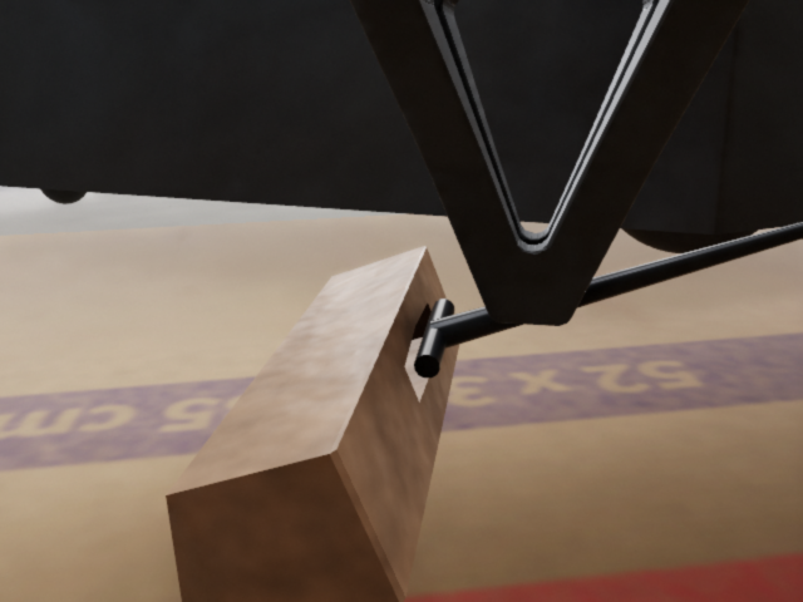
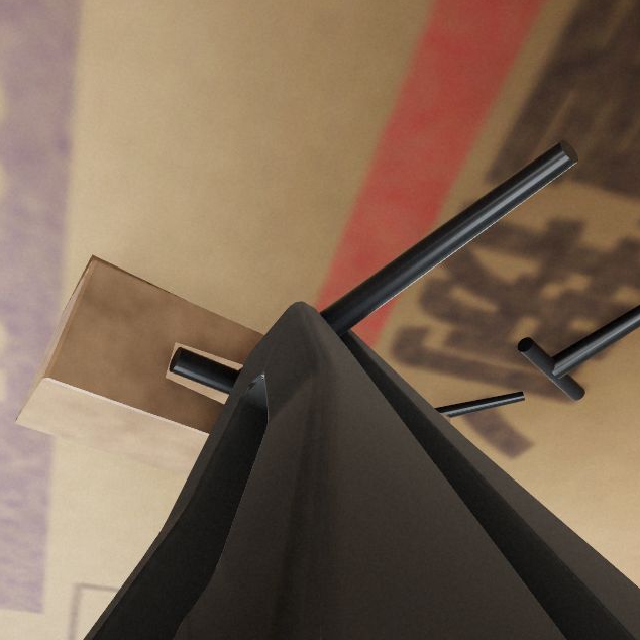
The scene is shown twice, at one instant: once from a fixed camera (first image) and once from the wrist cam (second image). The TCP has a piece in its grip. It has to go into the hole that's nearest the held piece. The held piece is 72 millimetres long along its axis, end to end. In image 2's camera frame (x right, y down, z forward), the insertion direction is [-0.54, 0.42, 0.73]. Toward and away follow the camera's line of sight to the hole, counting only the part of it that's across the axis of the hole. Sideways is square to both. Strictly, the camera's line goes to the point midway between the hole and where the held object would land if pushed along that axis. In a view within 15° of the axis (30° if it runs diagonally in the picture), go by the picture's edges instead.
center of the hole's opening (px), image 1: [423, 347]
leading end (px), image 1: [424, 338]
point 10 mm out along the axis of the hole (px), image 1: [471, 333]
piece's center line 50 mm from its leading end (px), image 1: [682, 264]
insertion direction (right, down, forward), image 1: [-0.92, 0.28, 0.28]
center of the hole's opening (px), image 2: [245, 389]
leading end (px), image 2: [237, 390]
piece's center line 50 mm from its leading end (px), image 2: [417, 260]
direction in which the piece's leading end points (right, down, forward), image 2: [-0.54, 0.42, 0.73]
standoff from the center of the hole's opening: 0 mm
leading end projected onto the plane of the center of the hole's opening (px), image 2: [236, 391]
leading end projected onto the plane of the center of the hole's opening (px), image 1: [422, 338]
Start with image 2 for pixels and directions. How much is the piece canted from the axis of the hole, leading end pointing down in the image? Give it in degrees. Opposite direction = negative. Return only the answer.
0
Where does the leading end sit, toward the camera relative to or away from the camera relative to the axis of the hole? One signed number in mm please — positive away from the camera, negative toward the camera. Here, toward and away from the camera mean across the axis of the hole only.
-2
